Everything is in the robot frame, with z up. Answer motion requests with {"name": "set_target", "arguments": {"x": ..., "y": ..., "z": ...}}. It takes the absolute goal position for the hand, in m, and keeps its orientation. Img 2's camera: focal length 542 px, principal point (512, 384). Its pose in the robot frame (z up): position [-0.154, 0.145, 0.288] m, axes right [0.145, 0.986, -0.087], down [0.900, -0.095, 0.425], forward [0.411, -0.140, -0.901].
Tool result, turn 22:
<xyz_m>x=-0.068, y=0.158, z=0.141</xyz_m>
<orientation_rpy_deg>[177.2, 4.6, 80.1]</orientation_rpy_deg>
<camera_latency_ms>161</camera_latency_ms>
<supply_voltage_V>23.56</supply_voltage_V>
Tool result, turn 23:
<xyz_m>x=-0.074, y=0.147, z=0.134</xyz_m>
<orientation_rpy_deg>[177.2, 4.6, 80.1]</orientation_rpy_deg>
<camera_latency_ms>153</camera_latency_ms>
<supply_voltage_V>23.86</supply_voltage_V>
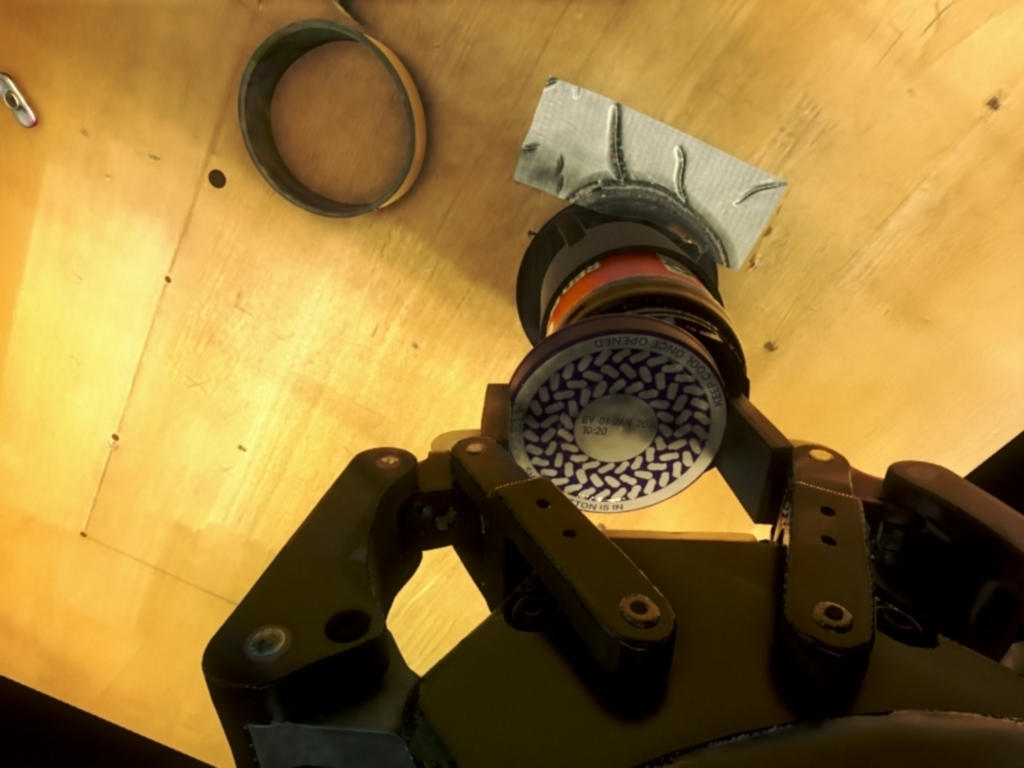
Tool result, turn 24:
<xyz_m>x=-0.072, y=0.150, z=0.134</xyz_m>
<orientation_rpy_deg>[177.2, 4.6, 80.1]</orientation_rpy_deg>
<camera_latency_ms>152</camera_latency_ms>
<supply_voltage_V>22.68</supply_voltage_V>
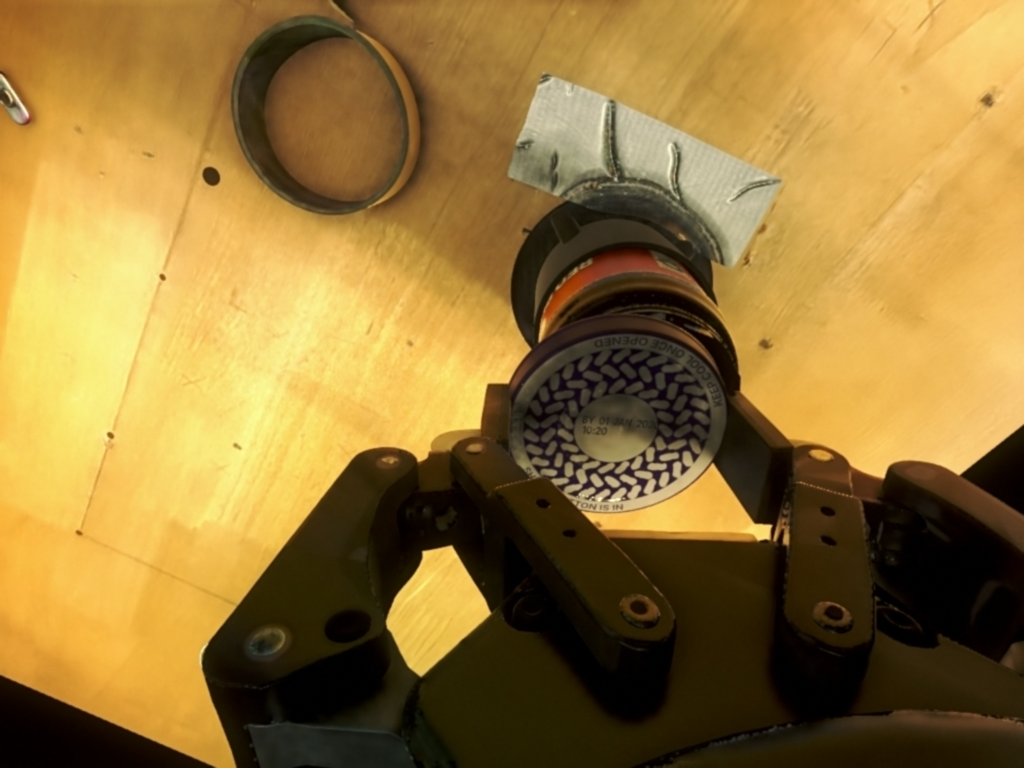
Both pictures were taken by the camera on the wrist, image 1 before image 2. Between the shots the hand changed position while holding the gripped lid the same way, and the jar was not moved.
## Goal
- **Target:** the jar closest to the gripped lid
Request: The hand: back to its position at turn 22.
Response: {"name": "set_target", "arguments": {"x": -0.068, "y": 0.158, "z": 0.141}}
